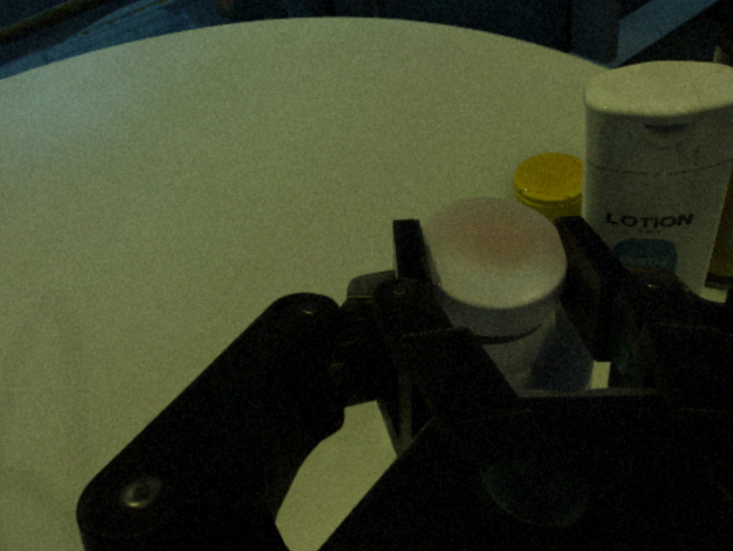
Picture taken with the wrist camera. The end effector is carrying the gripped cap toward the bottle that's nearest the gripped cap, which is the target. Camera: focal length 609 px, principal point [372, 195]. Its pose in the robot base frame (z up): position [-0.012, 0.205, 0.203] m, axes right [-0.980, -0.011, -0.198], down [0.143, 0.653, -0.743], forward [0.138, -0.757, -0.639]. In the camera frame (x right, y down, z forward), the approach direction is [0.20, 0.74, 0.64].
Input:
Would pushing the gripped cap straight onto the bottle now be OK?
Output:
Not yet. Tilt the gripped cap's back end 9.2° left, pivoting on its bottom. Then slide it straight on.

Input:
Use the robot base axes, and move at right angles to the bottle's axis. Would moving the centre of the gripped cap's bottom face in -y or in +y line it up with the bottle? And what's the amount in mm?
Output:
+y, 0.1 mm

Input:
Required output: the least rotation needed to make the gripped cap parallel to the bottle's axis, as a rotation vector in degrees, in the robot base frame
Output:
[2, 9, 0]

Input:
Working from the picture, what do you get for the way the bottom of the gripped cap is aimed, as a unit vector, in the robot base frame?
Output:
[0.16, -0.03, -0.99]
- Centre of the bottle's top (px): [490, 292]
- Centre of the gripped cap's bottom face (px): [487, 276]
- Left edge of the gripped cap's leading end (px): [414, 275]
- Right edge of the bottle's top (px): [554, 287]
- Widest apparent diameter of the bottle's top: 125 px
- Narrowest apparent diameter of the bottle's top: 96 px
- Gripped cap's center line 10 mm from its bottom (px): [490, 252]
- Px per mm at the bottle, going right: 3.6
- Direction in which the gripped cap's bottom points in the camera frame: [0.04, 0.74, 0.68]
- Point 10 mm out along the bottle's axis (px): [488, 269]
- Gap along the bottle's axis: 6.8 mm
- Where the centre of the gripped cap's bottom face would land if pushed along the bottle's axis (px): [489, 292]
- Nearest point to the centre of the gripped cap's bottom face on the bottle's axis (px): [488, 276]
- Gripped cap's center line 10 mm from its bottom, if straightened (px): [484, 251]
